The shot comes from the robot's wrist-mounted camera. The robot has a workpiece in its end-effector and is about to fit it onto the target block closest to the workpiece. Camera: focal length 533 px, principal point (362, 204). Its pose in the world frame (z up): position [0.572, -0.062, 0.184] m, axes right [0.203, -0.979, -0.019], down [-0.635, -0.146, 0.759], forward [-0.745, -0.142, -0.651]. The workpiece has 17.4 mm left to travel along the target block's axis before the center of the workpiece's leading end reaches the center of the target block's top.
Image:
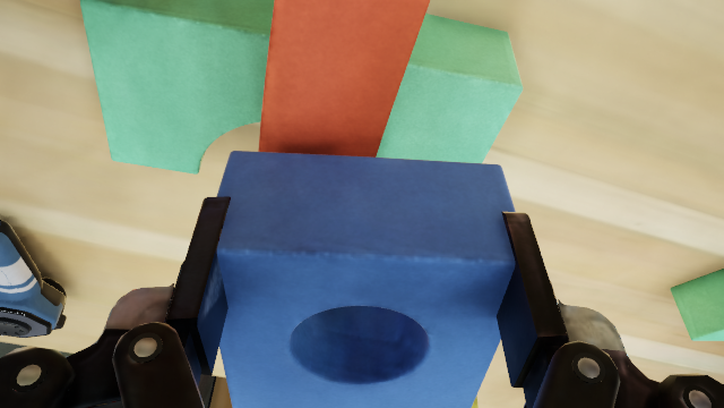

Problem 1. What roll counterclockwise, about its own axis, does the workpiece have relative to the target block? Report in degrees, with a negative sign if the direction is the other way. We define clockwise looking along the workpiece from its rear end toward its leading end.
8
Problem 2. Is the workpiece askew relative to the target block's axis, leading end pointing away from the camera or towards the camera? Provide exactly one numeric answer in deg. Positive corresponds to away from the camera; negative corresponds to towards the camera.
7
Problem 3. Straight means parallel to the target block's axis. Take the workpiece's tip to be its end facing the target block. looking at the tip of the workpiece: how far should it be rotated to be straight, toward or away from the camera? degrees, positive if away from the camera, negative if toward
-7°
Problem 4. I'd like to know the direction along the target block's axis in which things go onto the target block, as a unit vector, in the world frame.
[0.00, 0.00, -1.00]
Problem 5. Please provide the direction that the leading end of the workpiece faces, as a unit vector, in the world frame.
[-0.12, 0.00, -0.99]
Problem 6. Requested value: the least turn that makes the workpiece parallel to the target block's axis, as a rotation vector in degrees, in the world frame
[0, -7, 0]
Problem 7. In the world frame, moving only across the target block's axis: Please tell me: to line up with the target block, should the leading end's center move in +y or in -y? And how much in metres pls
0.018 m +y
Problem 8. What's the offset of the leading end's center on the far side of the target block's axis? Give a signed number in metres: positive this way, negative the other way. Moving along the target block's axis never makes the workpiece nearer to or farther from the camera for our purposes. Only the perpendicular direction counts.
0.011
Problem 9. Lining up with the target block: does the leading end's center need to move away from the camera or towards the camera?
Towards
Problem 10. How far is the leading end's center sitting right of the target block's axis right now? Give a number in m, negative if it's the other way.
0.016
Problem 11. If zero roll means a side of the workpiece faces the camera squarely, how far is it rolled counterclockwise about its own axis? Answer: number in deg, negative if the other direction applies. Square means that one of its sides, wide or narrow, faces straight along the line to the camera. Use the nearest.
-3
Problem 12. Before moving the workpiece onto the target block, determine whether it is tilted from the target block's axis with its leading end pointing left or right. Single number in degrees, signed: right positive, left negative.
-1
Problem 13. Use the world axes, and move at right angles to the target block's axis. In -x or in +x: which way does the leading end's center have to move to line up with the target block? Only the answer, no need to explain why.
+x
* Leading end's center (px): (359, 247)
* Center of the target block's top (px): (313, 180)
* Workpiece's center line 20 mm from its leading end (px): (359, 297)
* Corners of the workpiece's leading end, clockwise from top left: (229, 147), (503, 162), (454, 320), (250, 312)
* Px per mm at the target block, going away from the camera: 2.1
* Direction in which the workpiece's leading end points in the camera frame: [0.00, -0.68, 0.74]
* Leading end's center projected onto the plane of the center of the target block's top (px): (360, 206)
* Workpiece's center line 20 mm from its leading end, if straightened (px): (358, 302)
